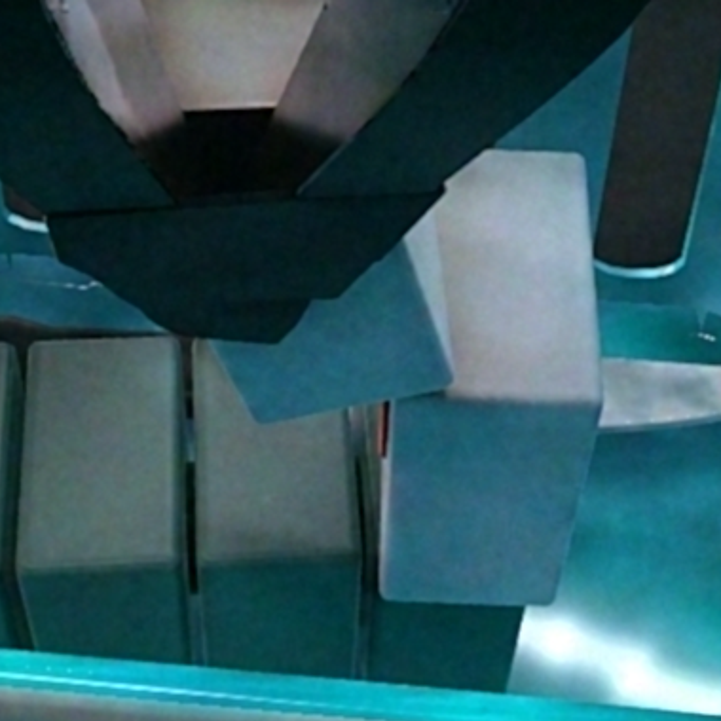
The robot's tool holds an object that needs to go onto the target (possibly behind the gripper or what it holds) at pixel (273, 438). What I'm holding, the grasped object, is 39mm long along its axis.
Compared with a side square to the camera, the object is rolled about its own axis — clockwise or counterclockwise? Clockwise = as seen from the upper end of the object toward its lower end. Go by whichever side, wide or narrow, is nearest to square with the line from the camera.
Clockwise
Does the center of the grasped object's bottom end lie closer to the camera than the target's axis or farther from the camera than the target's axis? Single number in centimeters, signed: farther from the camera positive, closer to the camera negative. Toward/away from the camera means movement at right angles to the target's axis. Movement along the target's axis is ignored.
-0.67
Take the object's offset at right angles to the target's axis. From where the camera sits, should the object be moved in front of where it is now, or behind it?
behind
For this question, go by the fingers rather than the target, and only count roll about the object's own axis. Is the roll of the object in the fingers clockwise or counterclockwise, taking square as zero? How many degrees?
0°
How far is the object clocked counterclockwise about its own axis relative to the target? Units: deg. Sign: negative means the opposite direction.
0
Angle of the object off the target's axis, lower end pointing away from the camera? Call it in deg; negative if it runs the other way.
4
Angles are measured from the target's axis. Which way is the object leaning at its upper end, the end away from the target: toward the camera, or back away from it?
Toward the camera
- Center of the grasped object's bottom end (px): (343, 270)
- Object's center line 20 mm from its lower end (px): (288, 141)
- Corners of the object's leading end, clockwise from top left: (243, 166), (423, 123), (458, 390), (255, 431)
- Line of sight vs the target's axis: 36°
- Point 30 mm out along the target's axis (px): (271, 276)
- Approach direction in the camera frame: [-0.01, 0.61, 0.80]
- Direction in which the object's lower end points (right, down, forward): [0.27, 0.53, 0.80]
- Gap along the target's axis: 3.86 cm
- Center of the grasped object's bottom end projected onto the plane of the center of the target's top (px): (334, 484)
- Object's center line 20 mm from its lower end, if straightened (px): (349, 125)
